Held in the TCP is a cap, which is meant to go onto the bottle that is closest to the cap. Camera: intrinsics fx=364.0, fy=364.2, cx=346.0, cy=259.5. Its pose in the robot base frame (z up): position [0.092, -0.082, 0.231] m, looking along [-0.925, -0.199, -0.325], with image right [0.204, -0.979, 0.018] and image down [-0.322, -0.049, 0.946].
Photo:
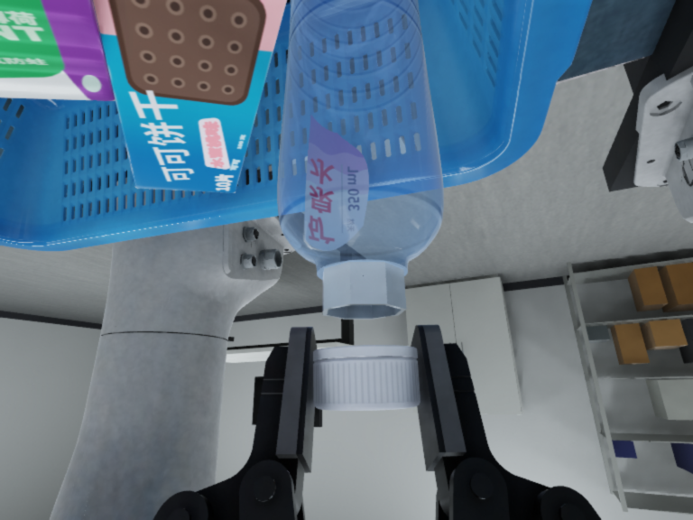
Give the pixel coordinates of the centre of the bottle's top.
(363, 312)

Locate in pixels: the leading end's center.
(364, 350)

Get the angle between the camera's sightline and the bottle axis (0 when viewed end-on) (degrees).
79 degrees

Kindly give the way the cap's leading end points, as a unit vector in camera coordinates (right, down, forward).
[-0.02, -0.95, 0.32]

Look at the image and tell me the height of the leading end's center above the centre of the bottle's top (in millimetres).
11.4 mm

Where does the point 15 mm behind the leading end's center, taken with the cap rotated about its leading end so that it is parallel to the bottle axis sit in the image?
(366, 400)

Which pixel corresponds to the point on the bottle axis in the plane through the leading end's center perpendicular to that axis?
(364, 349)

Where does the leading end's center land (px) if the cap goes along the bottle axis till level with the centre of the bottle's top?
(363, 314)

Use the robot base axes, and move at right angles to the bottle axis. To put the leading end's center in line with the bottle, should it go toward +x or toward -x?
+x

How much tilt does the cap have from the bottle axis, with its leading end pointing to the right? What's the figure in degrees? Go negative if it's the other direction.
0

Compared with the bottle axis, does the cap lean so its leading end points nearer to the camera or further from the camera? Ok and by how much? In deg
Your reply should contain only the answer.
0 degrees

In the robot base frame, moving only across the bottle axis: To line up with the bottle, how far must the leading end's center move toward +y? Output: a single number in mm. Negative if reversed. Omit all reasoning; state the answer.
1.0

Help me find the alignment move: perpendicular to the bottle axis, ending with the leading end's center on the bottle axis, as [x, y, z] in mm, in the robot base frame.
[3.8, 1.0, 0.0]

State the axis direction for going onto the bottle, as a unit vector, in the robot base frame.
[0.00, 0.00, -1.00]
